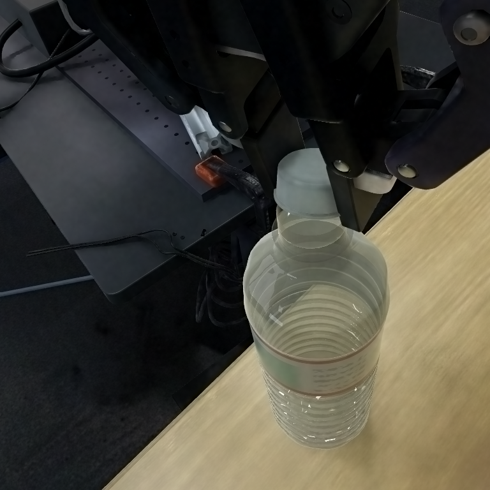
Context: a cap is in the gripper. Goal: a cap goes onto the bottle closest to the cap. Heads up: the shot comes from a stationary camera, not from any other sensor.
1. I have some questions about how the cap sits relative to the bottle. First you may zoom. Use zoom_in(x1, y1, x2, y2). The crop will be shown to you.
zoom_in(250, 140, 380, 270)
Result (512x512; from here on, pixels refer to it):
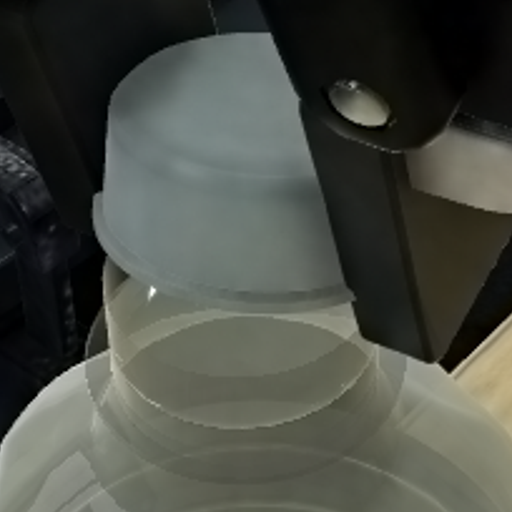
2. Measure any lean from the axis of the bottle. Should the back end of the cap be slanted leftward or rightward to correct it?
It should be slanted leftward.
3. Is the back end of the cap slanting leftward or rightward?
It slants rightward.
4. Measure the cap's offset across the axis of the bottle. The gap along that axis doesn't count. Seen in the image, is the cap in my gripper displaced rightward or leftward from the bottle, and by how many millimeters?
Rightward, 1.5 mm
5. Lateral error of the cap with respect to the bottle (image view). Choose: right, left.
Right
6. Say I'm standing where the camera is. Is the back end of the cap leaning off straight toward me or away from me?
Away
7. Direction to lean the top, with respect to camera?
Toward the camera.
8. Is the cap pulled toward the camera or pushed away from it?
pushed
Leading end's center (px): (254, 220)
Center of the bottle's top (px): (241, 324)
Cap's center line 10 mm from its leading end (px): (263, 124)
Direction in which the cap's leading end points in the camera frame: [0.02, 0.78, 0.63]
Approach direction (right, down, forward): [0.14, 0.63, 0.76]
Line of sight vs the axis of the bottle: 42 deg
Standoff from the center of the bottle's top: 11.0 mm
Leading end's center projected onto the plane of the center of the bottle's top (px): (257, 302)
